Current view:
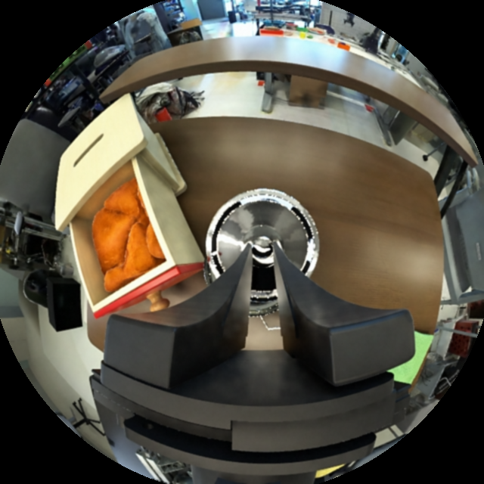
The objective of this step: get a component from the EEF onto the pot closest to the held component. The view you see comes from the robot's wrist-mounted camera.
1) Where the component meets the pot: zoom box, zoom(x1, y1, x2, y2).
zoom(160, 160, 360, 360)
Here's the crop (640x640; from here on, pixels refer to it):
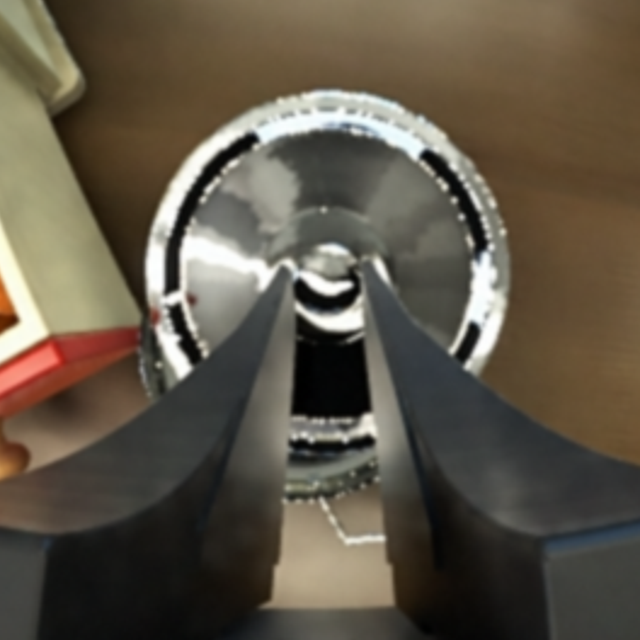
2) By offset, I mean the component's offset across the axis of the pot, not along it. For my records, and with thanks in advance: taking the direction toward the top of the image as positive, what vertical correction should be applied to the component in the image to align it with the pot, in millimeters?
-16 mm
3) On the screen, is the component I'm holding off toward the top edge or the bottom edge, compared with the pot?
top
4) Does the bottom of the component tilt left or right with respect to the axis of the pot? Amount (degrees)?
right, 2°
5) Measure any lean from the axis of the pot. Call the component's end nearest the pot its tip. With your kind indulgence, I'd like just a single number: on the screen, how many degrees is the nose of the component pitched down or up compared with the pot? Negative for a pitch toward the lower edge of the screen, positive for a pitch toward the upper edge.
+13°
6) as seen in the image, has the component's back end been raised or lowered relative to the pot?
it's been lowered.
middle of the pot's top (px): [297, 340]
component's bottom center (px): [327, 277]
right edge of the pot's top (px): [459, 337]
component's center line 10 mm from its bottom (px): [326, 280]
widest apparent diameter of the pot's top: 321 px
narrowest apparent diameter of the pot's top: 317 px
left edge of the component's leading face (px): [174, 279]
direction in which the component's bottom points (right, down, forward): [0.13, -0.05, 0.99]
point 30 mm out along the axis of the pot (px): [293, 336]
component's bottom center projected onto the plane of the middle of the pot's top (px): [325, 288]
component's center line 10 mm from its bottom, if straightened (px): [328, 271]
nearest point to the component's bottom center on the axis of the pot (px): [294, 337]
